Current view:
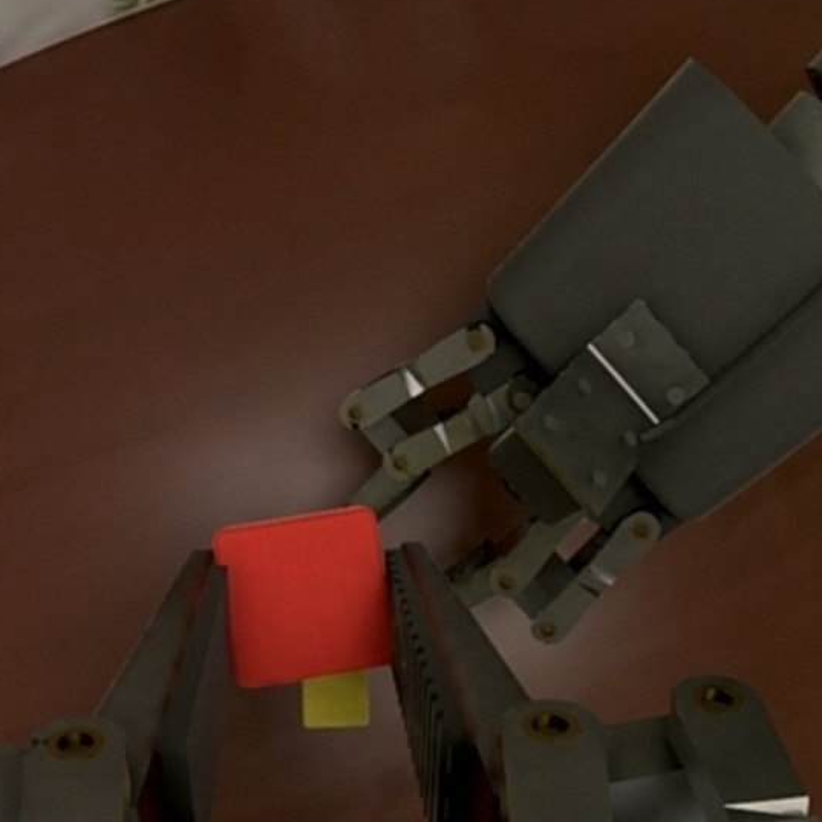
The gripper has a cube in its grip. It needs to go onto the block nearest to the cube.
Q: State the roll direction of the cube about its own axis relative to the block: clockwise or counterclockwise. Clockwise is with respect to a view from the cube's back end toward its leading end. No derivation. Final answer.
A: Counterclockwise
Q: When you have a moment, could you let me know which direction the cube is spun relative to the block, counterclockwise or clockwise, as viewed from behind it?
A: Counterclockwise
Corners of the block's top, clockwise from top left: (298, 594), (365, 592), (369, 726), (303, 729)
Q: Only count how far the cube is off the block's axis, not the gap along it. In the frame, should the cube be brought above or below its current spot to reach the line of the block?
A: Below
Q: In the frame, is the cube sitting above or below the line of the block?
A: Above
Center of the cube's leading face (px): (305, 589)
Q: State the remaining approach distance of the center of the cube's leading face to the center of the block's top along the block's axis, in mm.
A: Unclear when looking along the axis: about 0 to 15 mm. A look from the side would settle it.
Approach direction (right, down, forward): [0.01, 0.19, 0.98]
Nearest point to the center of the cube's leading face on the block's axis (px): (334, 663)
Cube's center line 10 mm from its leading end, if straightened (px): (304, 593)
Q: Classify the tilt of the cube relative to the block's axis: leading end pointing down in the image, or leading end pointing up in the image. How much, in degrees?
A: Up, 3°
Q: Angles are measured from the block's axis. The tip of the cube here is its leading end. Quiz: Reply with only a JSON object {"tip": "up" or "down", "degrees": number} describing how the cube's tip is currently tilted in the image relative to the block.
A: {"tip": "up", "degrees": 3}
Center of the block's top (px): (334, 661)
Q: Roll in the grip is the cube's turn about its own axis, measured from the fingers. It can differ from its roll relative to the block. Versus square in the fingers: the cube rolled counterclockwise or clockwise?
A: Counterclockwise
